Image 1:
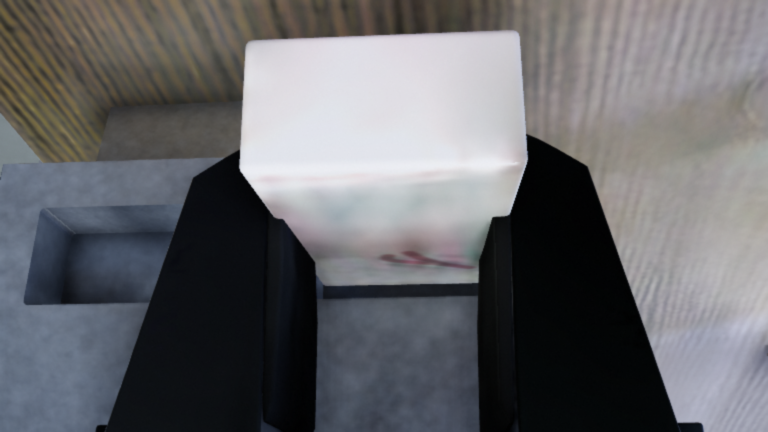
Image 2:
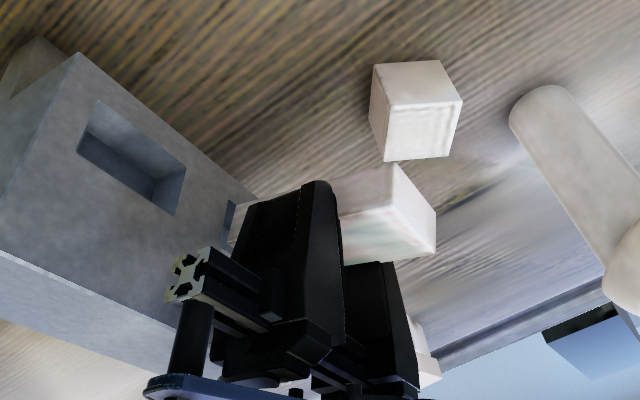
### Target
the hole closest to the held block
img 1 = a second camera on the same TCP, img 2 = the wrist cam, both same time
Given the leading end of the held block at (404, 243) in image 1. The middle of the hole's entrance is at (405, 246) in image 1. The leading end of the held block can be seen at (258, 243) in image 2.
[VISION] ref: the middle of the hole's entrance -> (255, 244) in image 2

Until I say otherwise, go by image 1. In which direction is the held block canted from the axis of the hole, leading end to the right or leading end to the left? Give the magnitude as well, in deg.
1° right

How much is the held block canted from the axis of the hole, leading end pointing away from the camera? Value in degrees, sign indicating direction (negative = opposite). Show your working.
Leading end at (404, 243)
50 mm back along its center line: (387, 134)
If it were straight, that would be at (390, 91)
The difference has a component of 40.5 px nearer to the camera
At about 7.59 px/mm, that's 40.5 / 7.59 = 5.3 mm
Its rear end leans asin(5.3 / 50) = 6° that way, so its leading end points further from the camera
Answer: 6

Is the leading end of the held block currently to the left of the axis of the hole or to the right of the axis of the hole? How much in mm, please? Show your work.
Leading end at (404, 243), hole at (405, 246)
Gap along the axis ≈ 1.3 mm
Pushed straight in, it lands at (404, 246)
Its miss has a component of 0.5 px to the left
Scale that way ≈ 5.61 px/mm
Offset = 0.5 / 5.61 = 0.1 mm
Answer: 0.1 mm left

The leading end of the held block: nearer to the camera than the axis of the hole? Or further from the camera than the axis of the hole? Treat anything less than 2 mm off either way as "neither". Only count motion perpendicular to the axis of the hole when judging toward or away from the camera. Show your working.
Image 1: leading end at (404, 243), hole at (405, 246)
Image 2: leading end at (258, 243), hole at (255, 244)
Let g be the gap along the axis, d the offset away from image 1's camera, and s the offset to the right in image 1
s ≈ -0.1 mm
In image 1 it looks 0.5 mm out along the axis: 0.35 g + 0.94 d = 0.5
In image 2 it looks 1.0 mm out along the axis: 0.81 g + 0.33 d + 0.48 s = 1.0
Solving: g = 1.3 mm, d = 0.1 mm
Answer: neither
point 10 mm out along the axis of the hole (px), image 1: (403, 225)
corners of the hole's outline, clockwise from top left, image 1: (315, 200), (494, 195), (500, 295), (312, 299)
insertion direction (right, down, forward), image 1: [0.06, 0.39, 0.92]
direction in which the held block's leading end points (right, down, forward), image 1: [0.06, 0.28, 0.96]
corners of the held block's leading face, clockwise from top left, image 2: (235, 204), (286, 243), (279, 279), (225, 243)
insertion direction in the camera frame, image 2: [-0.84, 0.29, 0.46]
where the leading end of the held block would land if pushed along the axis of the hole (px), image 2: (255, 244)
